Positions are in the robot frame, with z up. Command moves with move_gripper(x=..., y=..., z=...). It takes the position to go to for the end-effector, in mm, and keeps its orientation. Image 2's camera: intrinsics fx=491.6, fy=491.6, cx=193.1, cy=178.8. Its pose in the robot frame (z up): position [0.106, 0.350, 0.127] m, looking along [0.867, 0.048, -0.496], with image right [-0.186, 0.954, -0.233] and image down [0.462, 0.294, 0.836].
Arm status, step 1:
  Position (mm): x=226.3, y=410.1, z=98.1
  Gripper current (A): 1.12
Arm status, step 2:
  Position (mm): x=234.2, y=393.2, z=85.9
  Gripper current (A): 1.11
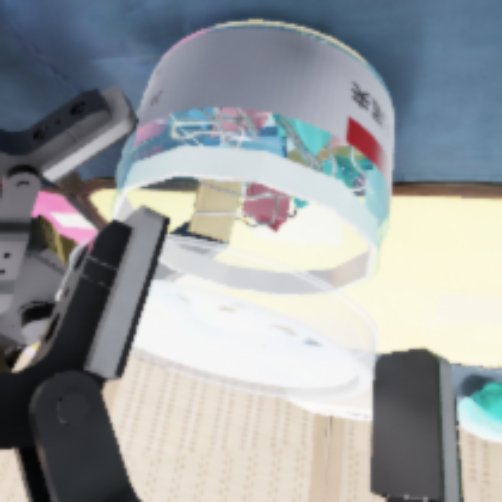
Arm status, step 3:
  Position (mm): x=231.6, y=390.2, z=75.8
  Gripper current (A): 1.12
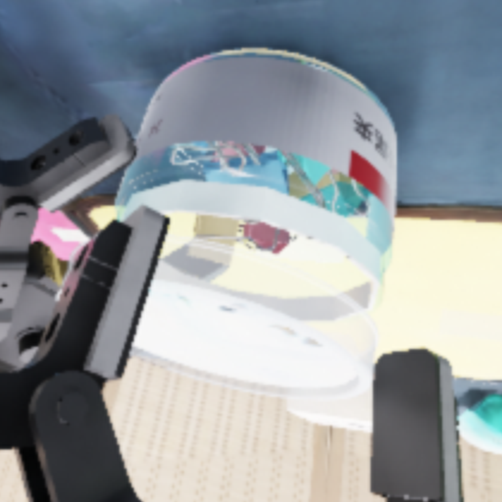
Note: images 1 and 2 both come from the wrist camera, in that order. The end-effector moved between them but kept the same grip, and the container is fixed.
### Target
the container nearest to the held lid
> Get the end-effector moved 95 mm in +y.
move_gripper(x=231.6, y=485.2, z=75.8)
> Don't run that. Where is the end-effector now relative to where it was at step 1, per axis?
x=5.3, y=-19.9, z=-22.3
